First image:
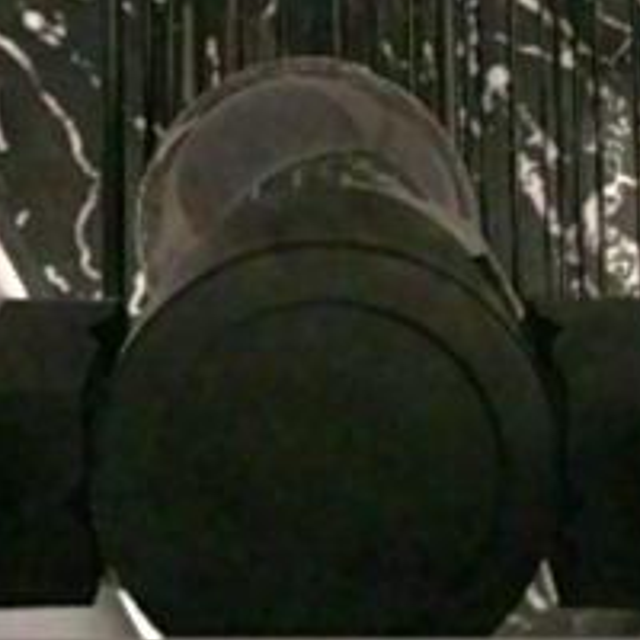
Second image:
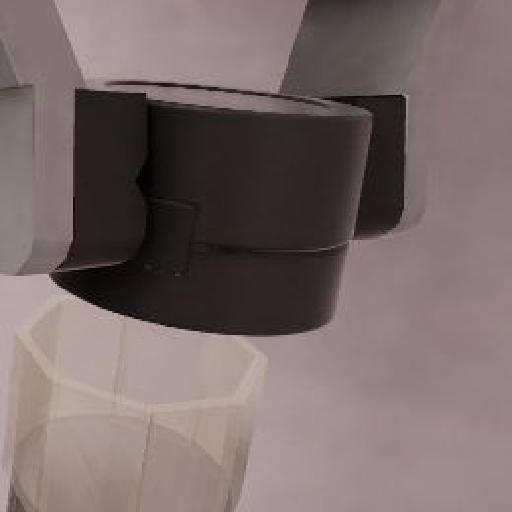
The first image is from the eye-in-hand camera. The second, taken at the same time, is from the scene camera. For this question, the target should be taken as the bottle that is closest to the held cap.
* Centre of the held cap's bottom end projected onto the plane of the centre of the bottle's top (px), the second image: (178, 333)
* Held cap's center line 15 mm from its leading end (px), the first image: (326, 429)
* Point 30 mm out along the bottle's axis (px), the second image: (175, 96)
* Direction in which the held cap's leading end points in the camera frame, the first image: [0.01, -0.05, 1.00]
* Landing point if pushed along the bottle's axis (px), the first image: (321, 345)
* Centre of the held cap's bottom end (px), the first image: (327, 361)
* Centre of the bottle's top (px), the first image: (384, 344)
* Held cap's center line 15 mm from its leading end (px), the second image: (203, 163)
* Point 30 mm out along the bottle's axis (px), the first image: (448, 443)
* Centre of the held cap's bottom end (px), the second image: (185, 287)
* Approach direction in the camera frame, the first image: [-0.10, 0.05, 0.99]
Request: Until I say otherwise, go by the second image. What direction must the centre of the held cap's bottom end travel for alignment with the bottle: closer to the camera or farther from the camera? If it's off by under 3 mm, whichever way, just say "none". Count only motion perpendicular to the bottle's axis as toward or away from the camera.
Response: Closer
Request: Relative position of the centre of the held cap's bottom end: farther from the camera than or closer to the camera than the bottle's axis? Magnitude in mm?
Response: 4.6 mm farther
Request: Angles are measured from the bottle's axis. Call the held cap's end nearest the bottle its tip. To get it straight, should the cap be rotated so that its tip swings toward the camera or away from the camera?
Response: Away from the camera
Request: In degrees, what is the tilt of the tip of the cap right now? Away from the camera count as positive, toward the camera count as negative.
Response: -8°
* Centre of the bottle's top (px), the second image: (139, 344)
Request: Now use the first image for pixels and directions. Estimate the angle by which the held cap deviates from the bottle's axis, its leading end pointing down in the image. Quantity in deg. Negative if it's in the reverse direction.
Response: -6
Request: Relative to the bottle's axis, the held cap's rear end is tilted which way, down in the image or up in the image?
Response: Down
